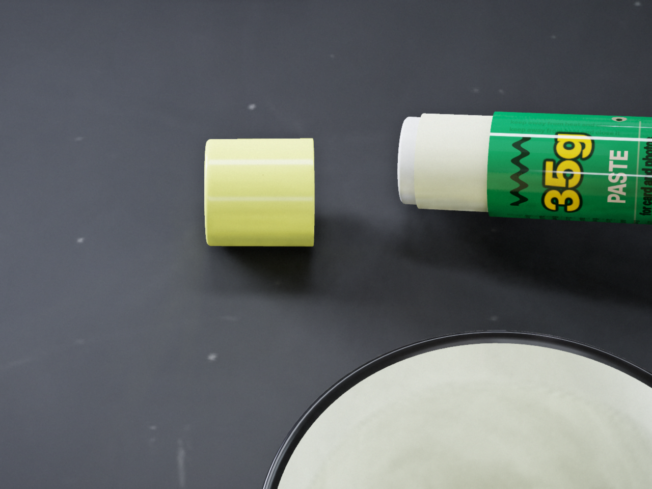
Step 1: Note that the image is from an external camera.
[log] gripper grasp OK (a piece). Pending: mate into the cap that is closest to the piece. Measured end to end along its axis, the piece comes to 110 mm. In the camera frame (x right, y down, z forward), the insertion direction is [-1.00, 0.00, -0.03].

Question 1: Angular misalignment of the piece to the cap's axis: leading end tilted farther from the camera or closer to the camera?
Farther
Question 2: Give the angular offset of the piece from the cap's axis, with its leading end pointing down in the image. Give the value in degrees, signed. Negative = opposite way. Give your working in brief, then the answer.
Leading end at (404, 160)
50 mm back along its center line: (582, 168)
If it were straight, that would be at (578, 160)
The difference has a component of 8.3 px down in the image
At about 3.56 px/mm, that's 8.3 / 3.56 = 2.3 mm
Its back end leans asin(2.3 / 50) = 3° that way, so its leading end points up in the image
Answer: -3
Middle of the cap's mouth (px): (313, 192)
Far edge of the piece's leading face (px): (410, 161)
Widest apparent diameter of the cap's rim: 98 px
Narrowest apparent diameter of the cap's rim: 2 px
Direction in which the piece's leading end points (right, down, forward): [-0.98, -0.05, 0.20]
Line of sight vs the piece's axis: 81°
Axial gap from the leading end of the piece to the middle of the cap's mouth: 26.1 mm
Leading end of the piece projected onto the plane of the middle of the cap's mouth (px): (312, 160)
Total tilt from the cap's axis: 14°
